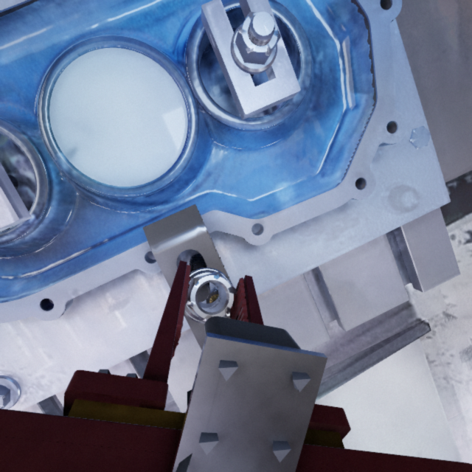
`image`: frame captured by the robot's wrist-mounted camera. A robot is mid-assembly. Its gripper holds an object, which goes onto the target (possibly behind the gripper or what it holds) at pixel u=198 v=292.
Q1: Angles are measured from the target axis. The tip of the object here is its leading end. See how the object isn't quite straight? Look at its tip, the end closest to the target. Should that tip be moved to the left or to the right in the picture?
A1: Right

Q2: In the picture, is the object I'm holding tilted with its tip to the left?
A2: Yes

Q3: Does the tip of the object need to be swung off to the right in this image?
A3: Yes.

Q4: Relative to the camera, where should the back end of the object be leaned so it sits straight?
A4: Away from the camera

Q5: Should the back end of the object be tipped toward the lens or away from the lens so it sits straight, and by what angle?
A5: Away from the lens, 16.1°

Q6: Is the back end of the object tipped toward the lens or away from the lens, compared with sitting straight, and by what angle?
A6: Toward the lens, 16.1°

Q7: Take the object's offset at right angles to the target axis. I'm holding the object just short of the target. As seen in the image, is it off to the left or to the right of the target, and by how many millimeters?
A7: To the right, 4.4 mm

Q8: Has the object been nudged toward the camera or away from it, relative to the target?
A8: Toward it
